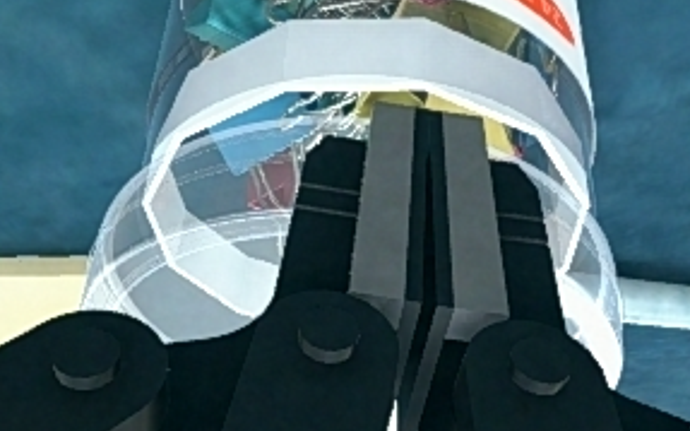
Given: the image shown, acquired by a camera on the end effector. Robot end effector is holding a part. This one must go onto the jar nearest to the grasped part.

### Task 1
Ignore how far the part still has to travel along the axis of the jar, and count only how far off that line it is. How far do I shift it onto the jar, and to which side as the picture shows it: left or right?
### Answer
2 mm to the right
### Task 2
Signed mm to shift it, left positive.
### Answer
-2 mm
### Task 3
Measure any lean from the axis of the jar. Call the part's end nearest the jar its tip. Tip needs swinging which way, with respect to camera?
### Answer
Toward the camera.
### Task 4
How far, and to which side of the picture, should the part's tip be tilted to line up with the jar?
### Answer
2° to the left
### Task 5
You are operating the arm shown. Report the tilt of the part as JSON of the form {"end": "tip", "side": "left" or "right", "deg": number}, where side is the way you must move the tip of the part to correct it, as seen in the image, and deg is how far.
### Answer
{"end": "tip", "side": "left", "deg": 2}
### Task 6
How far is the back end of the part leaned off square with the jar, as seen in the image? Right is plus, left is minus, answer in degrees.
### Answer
-2°
